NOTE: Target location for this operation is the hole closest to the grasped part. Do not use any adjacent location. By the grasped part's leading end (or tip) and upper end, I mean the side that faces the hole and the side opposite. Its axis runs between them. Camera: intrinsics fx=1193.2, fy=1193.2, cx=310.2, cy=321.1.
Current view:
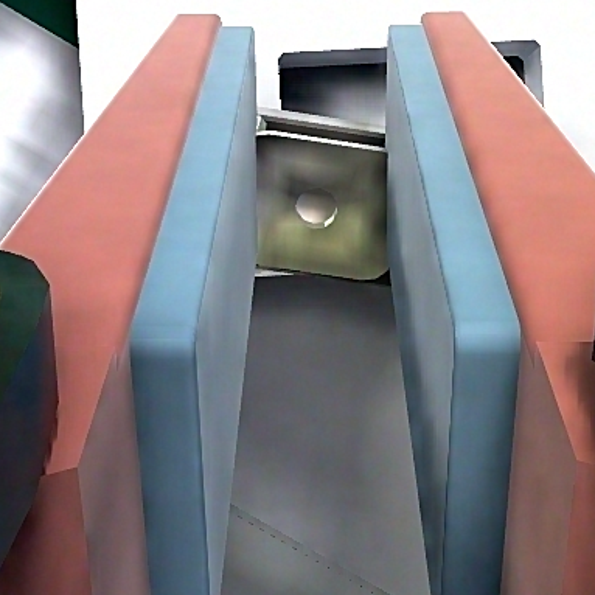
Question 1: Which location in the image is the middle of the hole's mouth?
(414, 125)
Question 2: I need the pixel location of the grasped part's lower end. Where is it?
(304, 189)
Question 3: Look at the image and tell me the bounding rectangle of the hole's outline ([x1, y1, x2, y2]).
[277, 39, 550, 213]
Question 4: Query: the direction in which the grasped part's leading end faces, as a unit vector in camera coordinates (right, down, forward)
[0.01, -0.33, 0.95]
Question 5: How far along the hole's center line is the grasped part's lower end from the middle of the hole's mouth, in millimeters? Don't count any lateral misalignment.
Hard to tell from nearly end-on: roughly 0 to 14 mm. A side view would settle it.
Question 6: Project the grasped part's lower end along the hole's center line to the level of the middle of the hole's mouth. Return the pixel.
(301, 196)
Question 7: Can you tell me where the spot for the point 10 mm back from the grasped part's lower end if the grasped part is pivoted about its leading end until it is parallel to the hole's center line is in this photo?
(309, 178)
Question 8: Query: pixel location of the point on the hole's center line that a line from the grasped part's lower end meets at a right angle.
(423, 115)
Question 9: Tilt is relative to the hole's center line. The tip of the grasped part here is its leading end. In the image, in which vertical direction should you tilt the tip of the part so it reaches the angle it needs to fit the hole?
Down
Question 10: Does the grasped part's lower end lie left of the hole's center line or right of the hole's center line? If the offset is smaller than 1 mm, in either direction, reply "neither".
left
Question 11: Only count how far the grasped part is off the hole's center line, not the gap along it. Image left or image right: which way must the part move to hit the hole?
Image right
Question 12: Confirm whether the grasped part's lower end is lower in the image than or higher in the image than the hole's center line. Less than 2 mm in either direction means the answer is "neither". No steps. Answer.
lower
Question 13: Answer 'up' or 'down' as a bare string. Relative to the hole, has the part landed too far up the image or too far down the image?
down
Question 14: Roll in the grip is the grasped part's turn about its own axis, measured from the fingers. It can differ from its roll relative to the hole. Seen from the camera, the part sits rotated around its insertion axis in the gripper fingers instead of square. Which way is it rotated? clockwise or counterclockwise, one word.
clockwise
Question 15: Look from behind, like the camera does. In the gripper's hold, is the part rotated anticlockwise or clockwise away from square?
It's rotated clockwise by 9.0 degrees.
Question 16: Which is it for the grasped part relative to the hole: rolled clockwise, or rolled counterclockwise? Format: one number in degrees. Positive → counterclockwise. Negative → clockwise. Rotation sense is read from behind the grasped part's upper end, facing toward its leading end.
-11.8
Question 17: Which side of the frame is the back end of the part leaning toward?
Left
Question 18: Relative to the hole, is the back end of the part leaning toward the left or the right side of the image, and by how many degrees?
Toward the left side, 3.2 degrees
